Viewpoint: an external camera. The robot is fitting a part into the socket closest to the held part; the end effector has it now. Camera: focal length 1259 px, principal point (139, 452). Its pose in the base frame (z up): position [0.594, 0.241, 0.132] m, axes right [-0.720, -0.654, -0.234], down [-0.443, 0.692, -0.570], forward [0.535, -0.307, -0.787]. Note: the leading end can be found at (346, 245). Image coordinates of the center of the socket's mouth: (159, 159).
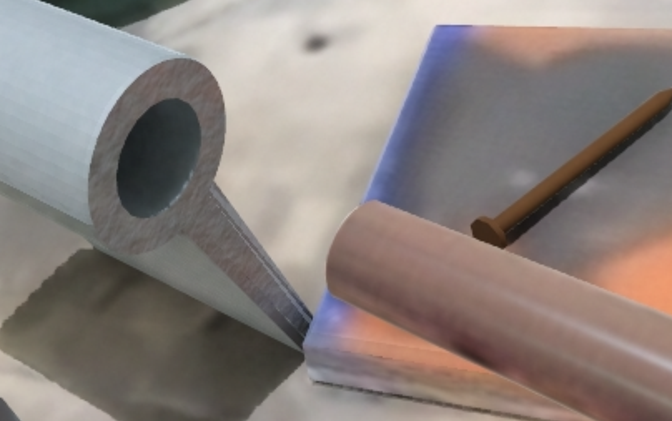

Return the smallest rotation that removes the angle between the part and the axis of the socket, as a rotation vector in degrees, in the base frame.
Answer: [0, 5, -4]
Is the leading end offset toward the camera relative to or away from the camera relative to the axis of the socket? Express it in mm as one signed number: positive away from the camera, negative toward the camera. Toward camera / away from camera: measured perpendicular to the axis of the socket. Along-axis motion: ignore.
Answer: 0
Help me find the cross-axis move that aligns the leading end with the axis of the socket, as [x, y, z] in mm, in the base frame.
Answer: [0.0, -0.3, 0.1]
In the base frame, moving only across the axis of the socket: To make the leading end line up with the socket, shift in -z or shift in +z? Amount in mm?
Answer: 0 mm
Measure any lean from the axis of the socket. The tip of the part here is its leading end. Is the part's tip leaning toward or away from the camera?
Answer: It's leaning toward the camera.
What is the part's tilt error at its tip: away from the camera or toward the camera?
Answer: The tip is off by 6° toward the camera.
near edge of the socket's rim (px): (123, 143)
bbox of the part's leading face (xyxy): [317, 196, 374, 292]
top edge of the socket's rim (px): (184, 100)
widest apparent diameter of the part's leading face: 105 px
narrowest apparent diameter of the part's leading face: 39 px
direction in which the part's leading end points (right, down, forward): [-0.78, -0.44, 0.45]
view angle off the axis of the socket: 52°
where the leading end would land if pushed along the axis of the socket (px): (158, 162)
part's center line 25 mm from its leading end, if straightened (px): (586, 350)
